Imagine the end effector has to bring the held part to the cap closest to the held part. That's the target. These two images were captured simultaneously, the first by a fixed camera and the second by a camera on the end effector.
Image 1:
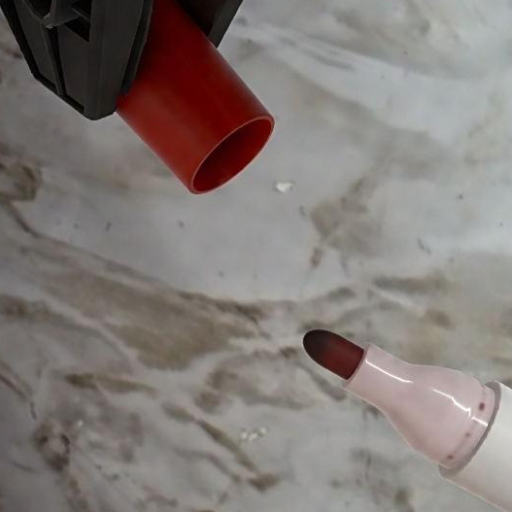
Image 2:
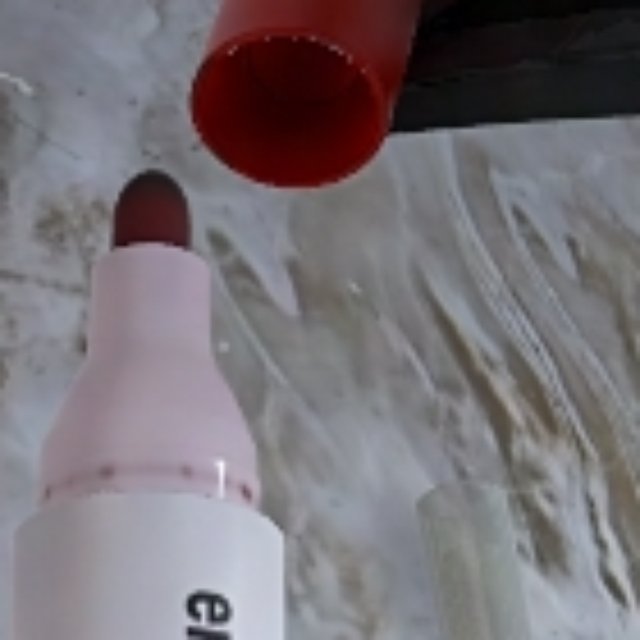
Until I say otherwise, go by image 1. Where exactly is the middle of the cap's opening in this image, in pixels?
[232, 155]
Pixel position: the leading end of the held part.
[304, 335]
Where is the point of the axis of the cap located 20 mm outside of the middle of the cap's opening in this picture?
[326, 263]
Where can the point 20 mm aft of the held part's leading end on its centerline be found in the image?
[429, 406]
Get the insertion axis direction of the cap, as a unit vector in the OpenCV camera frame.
[-0.65, -0.76, 0.04]
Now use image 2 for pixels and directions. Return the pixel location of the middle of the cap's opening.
[288, 111]
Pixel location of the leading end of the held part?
[152, 173]
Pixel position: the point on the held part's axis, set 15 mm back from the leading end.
[149, 368]
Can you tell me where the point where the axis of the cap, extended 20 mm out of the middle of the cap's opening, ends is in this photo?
[251, 234]
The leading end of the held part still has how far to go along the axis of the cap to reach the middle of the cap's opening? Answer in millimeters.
26.2 mm
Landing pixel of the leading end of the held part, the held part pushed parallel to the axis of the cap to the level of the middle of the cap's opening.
[218, 17]
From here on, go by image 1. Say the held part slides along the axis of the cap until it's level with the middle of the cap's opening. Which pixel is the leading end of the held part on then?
[177, 189]
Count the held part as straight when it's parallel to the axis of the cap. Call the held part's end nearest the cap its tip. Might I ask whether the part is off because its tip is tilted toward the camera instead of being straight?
Yes
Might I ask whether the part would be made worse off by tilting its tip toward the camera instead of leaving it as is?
Yes
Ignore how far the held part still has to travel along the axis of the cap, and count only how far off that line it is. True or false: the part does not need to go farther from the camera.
False
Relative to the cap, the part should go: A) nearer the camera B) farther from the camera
B
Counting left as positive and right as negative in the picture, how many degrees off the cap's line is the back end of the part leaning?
-19°
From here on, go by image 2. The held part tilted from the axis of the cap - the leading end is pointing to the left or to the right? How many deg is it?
14° left
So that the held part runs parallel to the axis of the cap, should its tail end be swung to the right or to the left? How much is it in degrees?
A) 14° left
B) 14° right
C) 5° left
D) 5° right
A
